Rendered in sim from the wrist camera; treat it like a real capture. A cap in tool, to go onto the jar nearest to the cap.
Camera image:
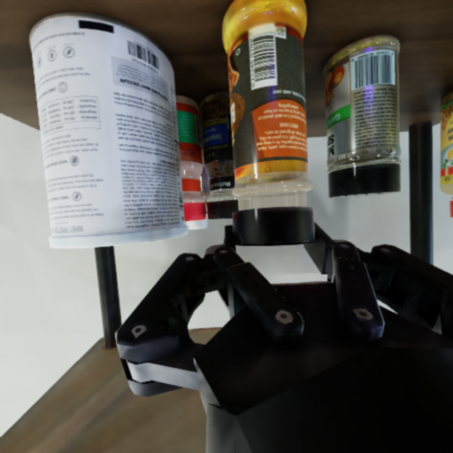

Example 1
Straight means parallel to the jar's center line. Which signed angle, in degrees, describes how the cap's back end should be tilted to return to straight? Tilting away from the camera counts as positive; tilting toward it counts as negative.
+5°

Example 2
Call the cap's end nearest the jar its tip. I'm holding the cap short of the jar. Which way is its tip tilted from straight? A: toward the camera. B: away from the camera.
B

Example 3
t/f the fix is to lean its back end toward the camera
false
